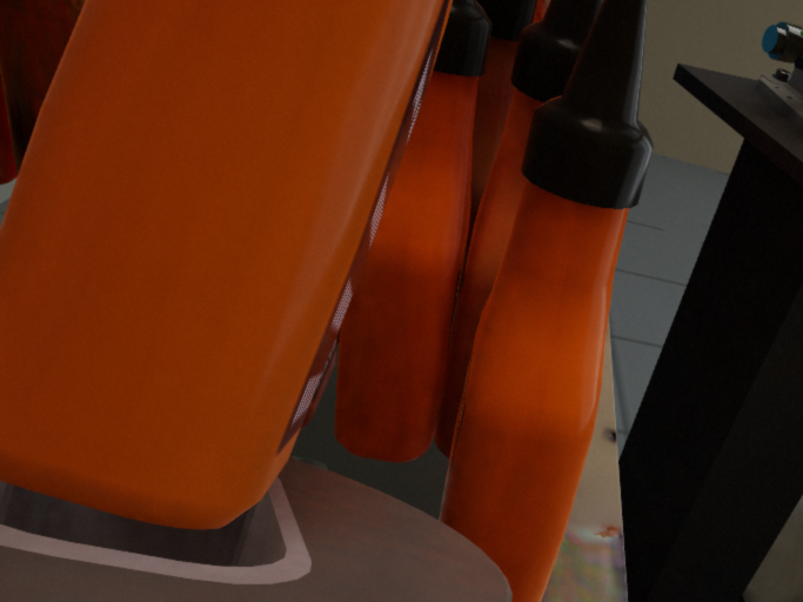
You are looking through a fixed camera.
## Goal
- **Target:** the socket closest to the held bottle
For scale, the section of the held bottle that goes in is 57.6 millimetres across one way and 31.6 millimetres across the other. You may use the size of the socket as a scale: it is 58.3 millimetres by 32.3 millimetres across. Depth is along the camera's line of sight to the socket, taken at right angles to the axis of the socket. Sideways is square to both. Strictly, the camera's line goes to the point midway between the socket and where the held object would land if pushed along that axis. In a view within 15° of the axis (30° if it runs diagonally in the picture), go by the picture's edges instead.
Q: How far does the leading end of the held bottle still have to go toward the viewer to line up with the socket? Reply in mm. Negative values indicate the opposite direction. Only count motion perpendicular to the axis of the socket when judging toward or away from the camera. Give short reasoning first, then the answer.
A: Leading end at (143, 467), socket at (145, 482)
Gap along the axis ≈ 1.8 mm
Pushed straight in, it lands at (139, 480)
Its miss has a component of 0.2 px toward the viewer
Scale that way ≈ 1.87 px/mm
Offset = 0.2 / 1.87 = 0.1 mm
Final answer: -0.1

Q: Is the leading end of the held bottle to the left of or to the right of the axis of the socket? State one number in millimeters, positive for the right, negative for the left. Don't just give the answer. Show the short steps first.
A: Leading end at (143, 467), socket at (145, 482)
Gap along the axis ≈ 1.8 mm
Pushed straight in, it lands at (139, 480)
Its miss has a component of 6.2 px to the left
Scale that way ≈ 8.81 px/mm
Offset = 6.2 / 8.81 = 0.7 mm
Final answer: -0.7

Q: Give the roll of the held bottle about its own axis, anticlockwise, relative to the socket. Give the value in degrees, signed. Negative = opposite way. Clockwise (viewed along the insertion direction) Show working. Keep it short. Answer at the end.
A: Across its leading end, its midline runs from (23, 430) to (254, 501)
Matched to the socket, that would run from (16, 433) to (254, 497)
So it's rolled about 11° clockwise
Final answer: -11

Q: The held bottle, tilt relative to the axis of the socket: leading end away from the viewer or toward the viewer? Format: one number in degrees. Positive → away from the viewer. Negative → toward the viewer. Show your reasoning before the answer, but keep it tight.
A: If it were straight, the held bottle would be seen about 77° from end-on
It's seen about 78° from end-on
Its back end leans 78 - 77 = 1° away from the viewer, so its leading end points toward the viewer
Final answer: -1

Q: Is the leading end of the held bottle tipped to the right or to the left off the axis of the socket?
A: left

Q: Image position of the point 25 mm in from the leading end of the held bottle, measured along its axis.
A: (211, 286)

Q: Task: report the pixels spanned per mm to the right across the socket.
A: 8.8

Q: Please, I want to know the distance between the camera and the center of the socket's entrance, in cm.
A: 11.8 cm
